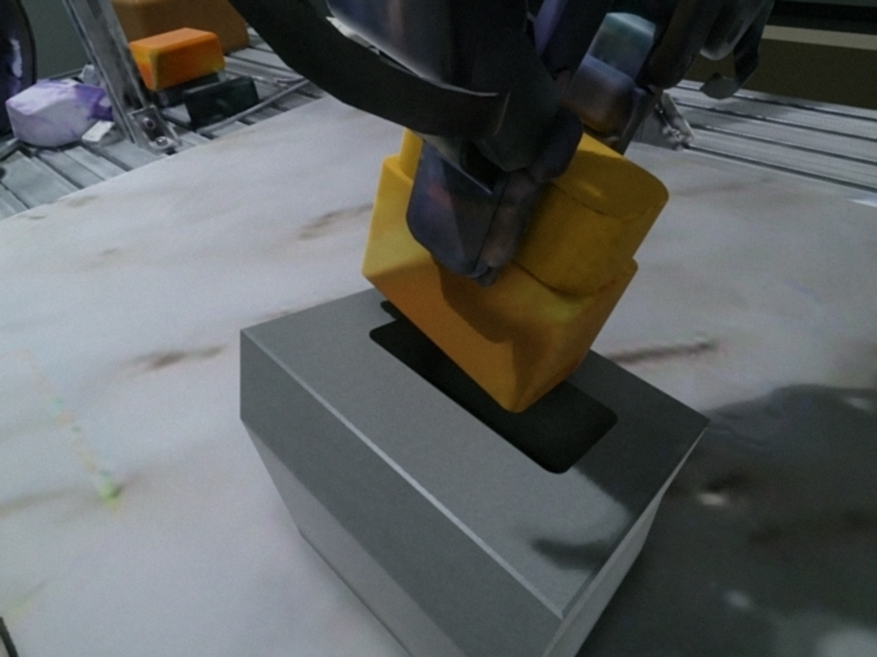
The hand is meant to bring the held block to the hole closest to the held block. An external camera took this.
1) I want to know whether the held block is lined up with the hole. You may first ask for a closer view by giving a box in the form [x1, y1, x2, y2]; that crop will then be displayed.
[240, 120, 720, 600]
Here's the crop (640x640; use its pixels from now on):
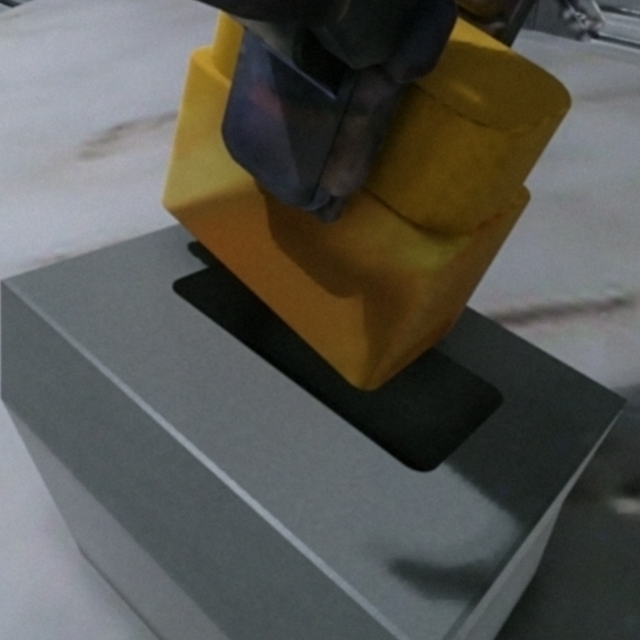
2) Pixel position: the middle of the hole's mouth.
(332, 338)
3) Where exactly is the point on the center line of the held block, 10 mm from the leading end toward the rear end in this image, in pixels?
(315, 228)
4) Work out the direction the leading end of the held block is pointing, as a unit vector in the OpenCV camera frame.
[-0.23, 0.69, 0.69]
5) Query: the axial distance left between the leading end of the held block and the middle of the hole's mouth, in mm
7.5 mm
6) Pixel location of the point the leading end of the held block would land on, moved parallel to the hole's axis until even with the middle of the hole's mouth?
(295, 290)
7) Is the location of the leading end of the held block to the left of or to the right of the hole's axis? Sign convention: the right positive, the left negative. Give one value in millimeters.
-10.6
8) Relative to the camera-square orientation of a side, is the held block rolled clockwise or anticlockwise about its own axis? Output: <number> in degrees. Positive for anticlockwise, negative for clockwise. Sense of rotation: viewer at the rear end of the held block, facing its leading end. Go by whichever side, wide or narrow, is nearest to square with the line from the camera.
-29.7
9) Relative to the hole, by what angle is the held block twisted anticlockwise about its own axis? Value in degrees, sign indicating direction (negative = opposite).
-1.2
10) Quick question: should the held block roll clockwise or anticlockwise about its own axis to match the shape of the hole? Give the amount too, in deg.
Anticlockwise, 1.2°
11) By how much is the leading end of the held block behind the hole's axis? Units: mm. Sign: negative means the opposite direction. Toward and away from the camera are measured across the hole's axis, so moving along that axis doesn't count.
14.0
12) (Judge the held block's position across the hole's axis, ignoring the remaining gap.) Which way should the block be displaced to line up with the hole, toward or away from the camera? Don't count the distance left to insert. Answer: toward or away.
toward
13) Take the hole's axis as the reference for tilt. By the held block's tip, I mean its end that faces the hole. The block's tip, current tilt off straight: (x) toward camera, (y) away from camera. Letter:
y
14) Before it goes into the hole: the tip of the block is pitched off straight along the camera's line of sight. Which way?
Away from the lens
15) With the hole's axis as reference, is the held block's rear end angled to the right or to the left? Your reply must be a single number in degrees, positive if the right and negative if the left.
4.7
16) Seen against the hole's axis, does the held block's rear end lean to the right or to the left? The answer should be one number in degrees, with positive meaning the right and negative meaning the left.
4.7
